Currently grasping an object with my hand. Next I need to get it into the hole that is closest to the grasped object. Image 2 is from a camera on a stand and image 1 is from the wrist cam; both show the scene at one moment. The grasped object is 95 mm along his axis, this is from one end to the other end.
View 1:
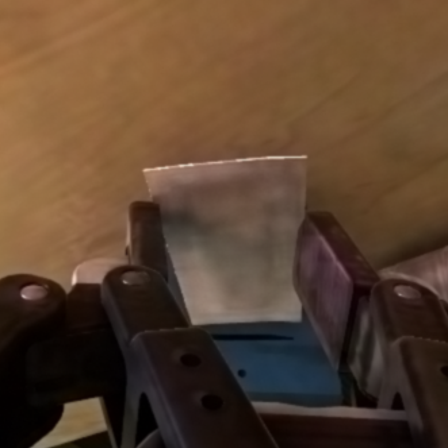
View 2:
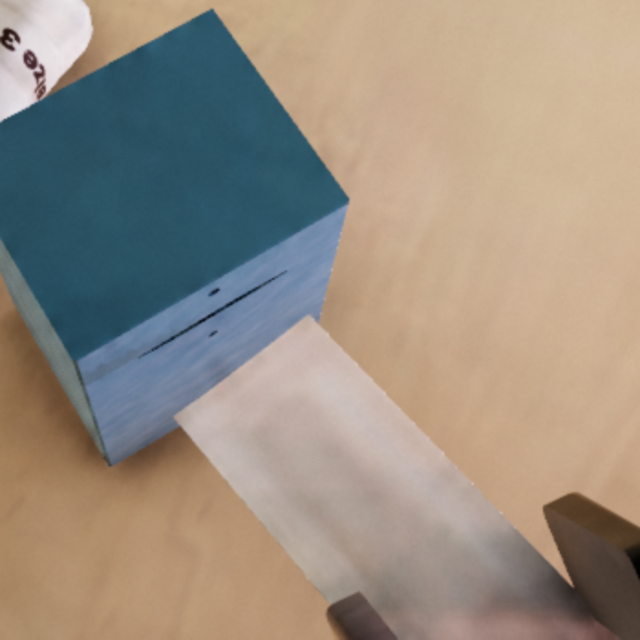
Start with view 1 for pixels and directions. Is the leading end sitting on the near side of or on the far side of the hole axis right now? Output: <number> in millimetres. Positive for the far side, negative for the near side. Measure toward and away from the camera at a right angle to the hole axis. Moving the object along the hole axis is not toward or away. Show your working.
View 1: leading end at (245, 322), hole at (239, 337)
View 2: leading end at (241, 365), hole at (213, 314)
Let g be the gap along the axis, d the offset away from view 1's camera, and s the offset to the right in view 1
s ≈ 1.7 mm
In view 1 it looks 5.1 mm out along the axis: 0.55 g + 0.84 d - 0.01 s = 5.1
In view 2 it looks 12.0 mm out along the axis: 0.96 g + 0.25 d - 0.08 s = 12.0
Solving: g = 13.3 mm, d = -2.6 mm
=> -2.6
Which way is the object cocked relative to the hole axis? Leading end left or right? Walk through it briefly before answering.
Leading end at (245, 322)
50 mm back along its center line: (236, 255)
If it were straight, that would be at (253, 220)
The difference has a component of 14.7 px left
At about 3.67 px/mm, that's 14.7 / 3.67 = 4.0 mm
Its tail end leans asin(4.0 / 50) = 5° that way, so its leading end points right
=> Right
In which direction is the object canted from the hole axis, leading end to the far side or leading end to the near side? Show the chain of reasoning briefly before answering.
If it were straight, the object would be seen about 35° from end-on
It's seen about 21° from end-on
Its tail end leans 35 - 21 = 14° to the near side, so its leading end points to the far side
=> Far side
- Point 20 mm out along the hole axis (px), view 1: (241, 303)
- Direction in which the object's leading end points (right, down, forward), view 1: [0.23, 0.57, 0.79]
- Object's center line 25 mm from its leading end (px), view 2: (320, 452)
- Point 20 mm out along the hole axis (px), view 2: (264, 392)
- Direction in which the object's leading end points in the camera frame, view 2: [-0.59, -0.62, 0.52]
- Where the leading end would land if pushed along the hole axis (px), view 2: (208, 313)
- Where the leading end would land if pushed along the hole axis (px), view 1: (244, 344)
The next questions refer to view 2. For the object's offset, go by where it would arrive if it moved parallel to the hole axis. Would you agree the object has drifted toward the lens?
Yes
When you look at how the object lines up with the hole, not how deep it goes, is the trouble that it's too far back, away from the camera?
No
